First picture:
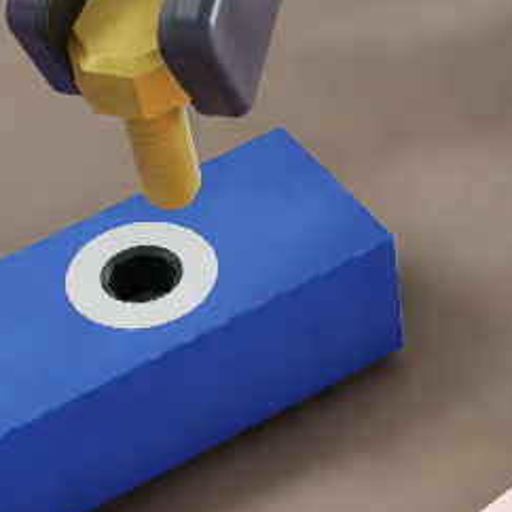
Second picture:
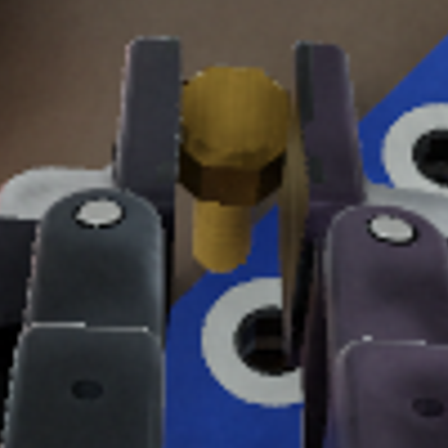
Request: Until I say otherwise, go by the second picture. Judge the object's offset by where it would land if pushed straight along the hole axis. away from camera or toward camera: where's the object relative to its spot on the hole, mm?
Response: away from camera, 2.4 mm

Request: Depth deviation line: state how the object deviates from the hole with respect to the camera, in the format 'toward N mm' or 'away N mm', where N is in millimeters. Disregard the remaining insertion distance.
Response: away 2.4 mm

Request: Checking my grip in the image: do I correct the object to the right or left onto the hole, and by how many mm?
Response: Right, 8.6 mm

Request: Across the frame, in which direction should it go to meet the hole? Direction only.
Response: right

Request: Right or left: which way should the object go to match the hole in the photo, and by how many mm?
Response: Right, 8.6 mm

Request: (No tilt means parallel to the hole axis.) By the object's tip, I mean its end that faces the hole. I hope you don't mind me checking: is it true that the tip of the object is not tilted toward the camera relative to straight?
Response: No

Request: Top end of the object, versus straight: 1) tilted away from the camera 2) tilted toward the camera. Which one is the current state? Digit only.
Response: 1
